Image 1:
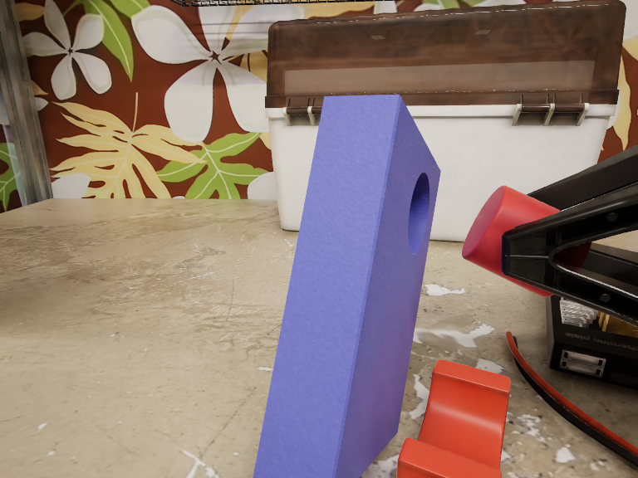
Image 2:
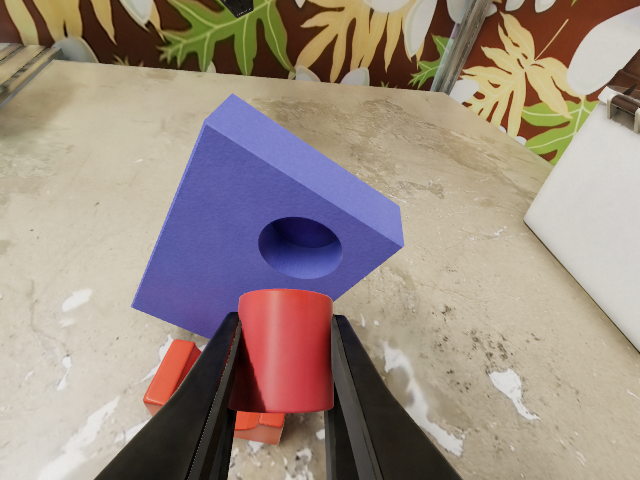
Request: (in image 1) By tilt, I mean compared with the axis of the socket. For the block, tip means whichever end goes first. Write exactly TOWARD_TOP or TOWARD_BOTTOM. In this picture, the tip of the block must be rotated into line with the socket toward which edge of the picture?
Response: TOWARD_BOTTOM
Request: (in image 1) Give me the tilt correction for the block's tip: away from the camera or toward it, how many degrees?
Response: Away from the camera, 16°
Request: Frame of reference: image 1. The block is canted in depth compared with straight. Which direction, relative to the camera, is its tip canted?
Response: Toward the camera
